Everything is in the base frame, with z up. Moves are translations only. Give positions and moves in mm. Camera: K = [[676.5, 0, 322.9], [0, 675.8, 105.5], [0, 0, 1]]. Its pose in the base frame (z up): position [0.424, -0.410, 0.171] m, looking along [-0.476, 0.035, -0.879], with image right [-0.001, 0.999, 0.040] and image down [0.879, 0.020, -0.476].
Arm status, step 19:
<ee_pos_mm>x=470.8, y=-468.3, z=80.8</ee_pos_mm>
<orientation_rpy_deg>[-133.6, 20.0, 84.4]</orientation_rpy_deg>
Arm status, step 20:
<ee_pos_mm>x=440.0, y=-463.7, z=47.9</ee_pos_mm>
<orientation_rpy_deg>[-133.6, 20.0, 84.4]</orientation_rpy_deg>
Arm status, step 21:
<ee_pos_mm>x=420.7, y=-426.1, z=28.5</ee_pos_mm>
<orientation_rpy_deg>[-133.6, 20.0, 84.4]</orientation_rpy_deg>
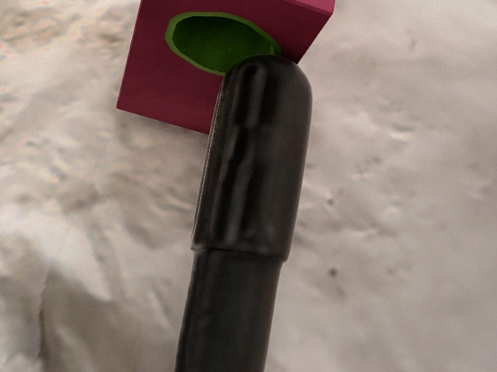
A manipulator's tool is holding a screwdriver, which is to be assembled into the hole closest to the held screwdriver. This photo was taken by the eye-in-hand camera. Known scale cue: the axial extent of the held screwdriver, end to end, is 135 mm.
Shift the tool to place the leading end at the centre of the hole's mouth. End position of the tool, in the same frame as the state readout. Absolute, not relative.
x=417.8, y=-436.8, z=29.5

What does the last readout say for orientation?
[-133.6, 20.0, 84.4]

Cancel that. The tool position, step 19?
x=470.8, y=-468.3, z=80.8
